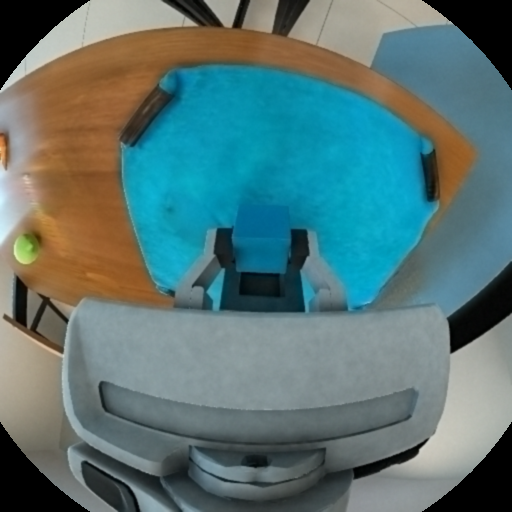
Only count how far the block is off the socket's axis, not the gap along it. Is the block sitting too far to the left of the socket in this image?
Yes
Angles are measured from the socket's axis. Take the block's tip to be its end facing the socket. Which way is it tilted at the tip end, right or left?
right
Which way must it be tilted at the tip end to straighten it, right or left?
left
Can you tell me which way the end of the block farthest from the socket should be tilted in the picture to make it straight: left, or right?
Right
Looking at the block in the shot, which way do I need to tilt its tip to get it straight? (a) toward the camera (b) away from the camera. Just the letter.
a
